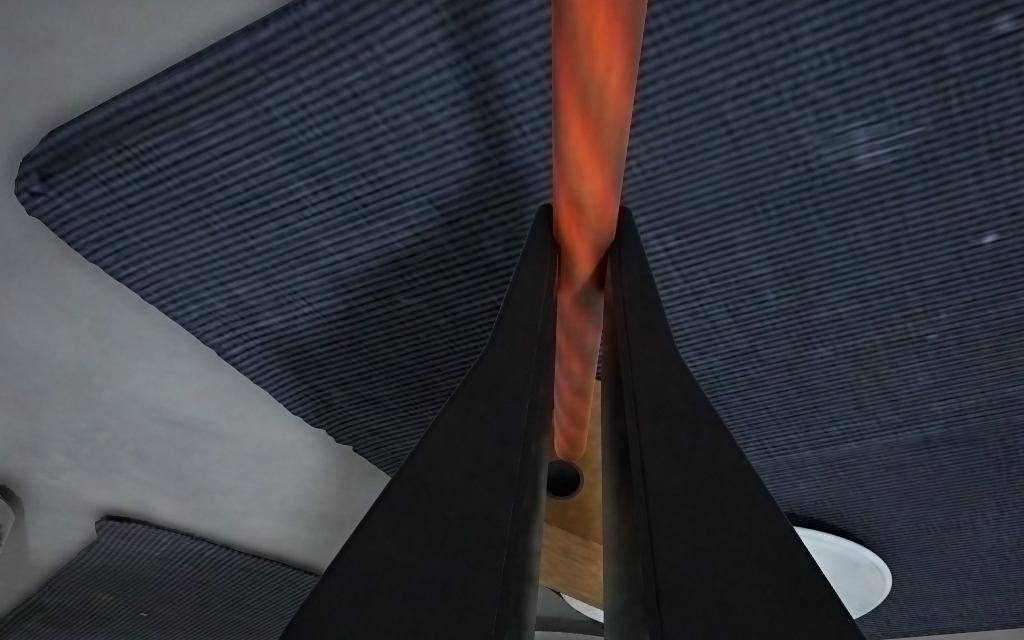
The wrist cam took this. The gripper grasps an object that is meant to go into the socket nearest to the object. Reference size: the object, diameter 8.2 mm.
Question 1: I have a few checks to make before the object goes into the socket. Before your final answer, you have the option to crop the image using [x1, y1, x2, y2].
[480, 370, 640, 530]
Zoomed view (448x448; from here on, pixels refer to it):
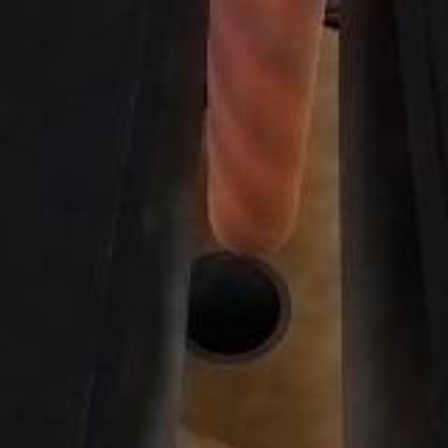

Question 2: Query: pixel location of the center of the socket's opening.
(228, 306)

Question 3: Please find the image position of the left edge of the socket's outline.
(176, 305)

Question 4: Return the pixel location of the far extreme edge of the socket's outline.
(229, 259)

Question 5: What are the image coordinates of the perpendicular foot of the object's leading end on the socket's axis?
(229, 206)

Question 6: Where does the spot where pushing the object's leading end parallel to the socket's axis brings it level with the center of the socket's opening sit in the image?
(250, 314)

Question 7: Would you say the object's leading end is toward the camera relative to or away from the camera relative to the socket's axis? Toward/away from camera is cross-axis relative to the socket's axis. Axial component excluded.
Toward

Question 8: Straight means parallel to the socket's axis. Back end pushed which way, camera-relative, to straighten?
Away from the camera.

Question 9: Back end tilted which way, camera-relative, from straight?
Toward the camera.
